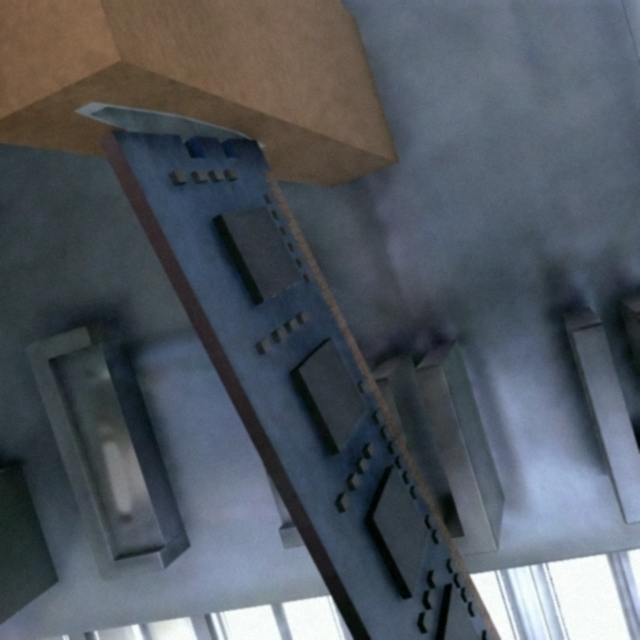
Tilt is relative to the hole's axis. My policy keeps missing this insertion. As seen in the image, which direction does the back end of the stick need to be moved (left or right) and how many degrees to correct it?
Left, 9 degrees

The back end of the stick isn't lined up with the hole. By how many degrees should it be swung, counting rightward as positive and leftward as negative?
-9°

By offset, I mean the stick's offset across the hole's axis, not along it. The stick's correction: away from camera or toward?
Away from the camera.

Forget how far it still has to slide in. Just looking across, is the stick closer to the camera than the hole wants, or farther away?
closer
